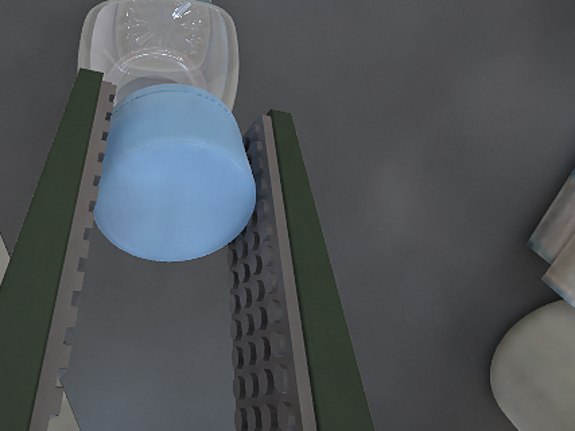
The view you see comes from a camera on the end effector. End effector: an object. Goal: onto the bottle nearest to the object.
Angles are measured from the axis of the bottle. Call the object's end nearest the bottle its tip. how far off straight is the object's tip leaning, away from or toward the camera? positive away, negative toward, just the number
-13°

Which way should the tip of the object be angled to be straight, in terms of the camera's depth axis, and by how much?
Away from the camera, 13°

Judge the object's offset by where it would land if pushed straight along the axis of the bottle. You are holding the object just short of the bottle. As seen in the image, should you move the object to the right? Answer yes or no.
No

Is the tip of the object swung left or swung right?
It's swung left.

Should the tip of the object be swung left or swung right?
It should be swung right.

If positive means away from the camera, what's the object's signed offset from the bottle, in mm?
-3 mm

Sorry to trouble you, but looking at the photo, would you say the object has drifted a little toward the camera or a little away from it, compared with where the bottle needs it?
toward
